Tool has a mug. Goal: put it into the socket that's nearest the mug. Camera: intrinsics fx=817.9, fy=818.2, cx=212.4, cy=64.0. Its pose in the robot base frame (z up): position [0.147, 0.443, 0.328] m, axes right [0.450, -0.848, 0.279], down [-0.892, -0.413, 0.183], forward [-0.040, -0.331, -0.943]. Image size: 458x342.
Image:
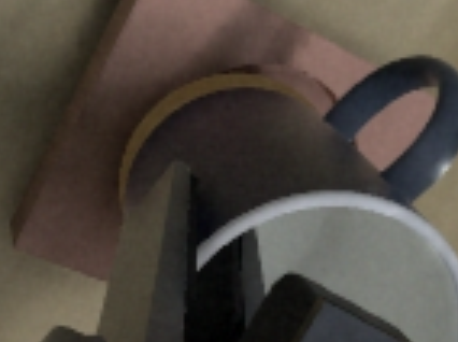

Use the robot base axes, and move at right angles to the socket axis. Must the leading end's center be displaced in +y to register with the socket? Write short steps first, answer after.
Move right ≈ 12.2 mm, along [0.47, -0.88, 0.00]
Move down in the image ≈ -0.1 mm, along [-0.88, -0.47, 0.00]
y: 12.2 × -0.88 + -0.1 × -0.47 = -10.7 mm
Answer: no
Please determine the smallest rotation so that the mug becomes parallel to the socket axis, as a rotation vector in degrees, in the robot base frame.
[4, 6, 0]
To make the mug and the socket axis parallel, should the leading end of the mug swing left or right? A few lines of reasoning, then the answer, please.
Leading end at [230, 180]
50 mm back along its center line: [264, 247]
If it were straight, that would be at [282, 235]
The difference has a component of 17.6 px left
At about 3.29 px/mm, that's 17.6 / 3.29 = 5.3 mm
Its rear end leans asin(5.3 / 50) = 6° that way, so its leading end points right
Answer: left
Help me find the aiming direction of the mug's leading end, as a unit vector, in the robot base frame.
[0.11, -0.06, -0.99]
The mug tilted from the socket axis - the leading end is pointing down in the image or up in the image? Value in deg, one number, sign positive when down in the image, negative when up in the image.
-4
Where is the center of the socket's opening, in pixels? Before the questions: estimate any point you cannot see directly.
[257, 170]
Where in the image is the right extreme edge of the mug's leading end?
[337, 174]
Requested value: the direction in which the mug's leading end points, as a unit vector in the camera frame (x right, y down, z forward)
[-0.17, -0.25, 0.95]
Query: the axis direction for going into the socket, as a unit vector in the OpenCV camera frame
[-0.28, -0.18, 0.94]
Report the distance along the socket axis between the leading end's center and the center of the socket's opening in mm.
Unclear from this far: about 0 to 27 mm. A closer look would settle it.
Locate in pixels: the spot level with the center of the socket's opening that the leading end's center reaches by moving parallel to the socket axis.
[225, 174]
